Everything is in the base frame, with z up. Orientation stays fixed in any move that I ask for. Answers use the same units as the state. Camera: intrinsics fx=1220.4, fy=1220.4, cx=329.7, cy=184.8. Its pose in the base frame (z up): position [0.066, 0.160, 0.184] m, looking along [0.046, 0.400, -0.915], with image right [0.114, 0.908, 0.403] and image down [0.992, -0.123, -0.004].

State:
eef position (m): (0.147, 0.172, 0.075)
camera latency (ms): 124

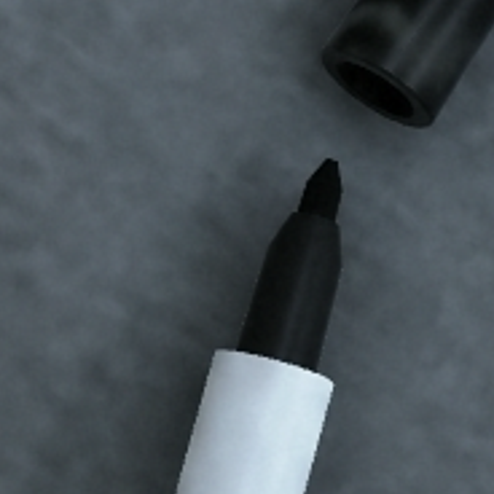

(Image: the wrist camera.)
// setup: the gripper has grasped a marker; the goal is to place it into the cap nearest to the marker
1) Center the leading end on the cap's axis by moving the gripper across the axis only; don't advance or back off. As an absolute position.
(0.147, 0.172, 0.073)
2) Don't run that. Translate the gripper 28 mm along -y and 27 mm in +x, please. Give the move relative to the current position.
(0.027, -0.028, 0.000)
